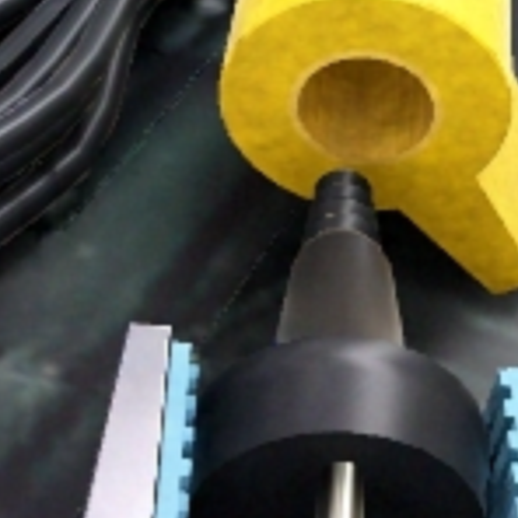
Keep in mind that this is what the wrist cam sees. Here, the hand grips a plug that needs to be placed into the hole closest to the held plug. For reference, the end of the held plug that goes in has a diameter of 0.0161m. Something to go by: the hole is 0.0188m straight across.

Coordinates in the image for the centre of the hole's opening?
[365, 110]
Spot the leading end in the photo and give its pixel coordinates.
[343, 181]
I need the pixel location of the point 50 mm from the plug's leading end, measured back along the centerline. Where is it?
[337, 436]
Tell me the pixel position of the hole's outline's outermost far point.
[360, 159]
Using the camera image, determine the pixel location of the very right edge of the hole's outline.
[434, 117]
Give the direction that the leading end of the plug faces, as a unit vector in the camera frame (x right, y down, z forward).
[-0.04, -0.57, 0.82]
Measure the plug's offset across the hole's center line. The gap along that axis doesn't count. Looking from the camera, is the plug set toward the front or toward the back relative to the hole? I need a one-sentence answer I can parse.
It is set toward the back.
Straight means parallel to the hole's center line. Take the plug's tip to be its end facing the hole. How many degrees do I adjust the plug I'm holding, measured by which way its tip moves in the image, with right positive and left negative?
3°
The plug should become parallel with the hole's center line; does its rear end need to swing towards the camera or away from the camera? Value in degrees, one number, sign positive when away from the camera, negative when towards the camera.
10
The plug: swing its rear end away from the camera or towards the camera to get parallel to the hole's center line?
Away
